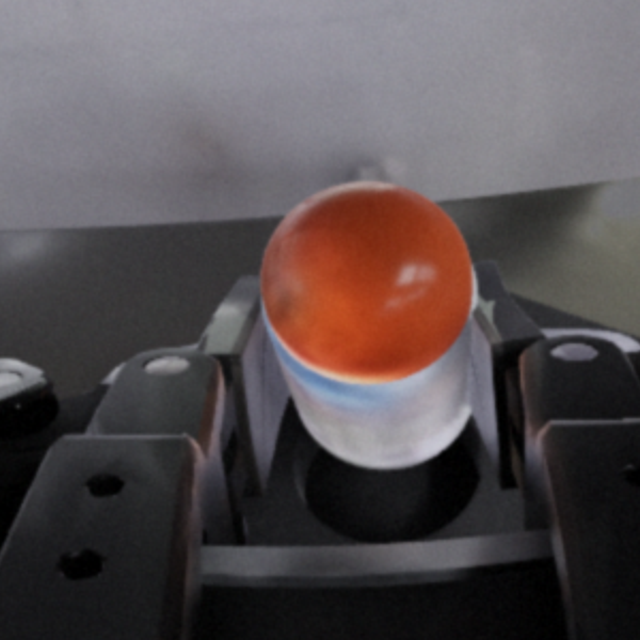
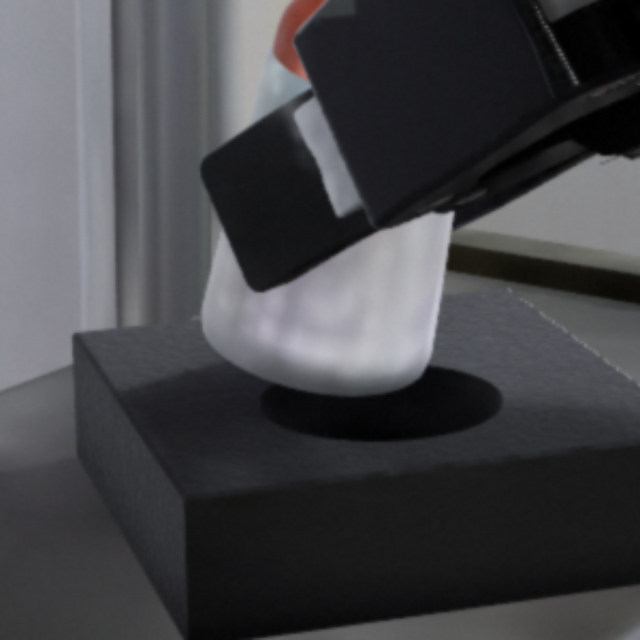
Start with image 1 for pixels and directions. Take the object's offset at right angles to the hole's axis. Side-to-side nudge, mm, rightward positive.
-2 mm

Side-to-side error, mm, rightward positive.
2 mm

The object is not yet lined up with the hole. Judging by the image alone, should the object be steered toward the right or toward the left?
Toward the left

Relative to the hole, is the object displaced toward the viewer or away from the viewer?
Away from the viewer

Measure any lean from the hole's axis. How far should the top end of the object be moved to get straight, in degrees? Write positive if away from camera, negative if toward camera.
+15°

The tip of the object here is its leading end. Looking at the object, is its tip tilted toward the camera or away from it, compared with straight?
away
